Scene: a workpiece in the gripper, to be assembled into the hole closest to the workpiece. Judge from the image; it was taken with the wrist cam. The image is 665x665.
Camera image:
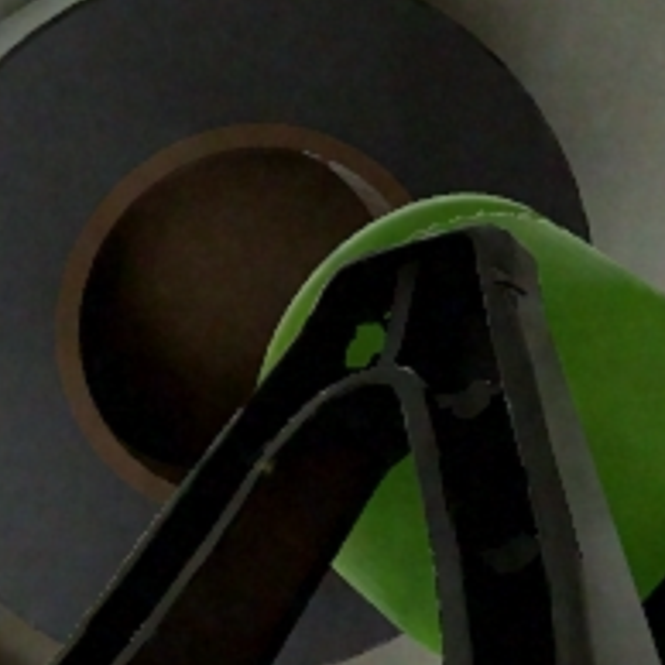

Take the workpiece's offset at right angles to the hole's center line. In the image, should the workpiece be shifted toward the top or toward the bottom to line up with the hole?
Toward the bottom

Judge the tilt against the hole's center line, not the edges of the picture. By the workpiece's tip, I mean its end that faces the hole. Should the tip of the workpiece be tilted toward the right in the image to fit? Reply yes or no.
yes

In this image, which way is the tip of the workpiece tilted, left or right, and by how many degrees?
Left, 14.0 degrees

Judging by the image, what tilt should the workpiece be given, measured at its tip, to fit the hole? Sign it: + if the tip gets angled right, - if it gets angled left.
14.0°

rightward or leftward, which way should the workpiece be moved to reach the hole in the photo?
leftward

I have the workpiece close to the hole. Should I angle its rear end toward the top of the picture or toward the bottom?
Top
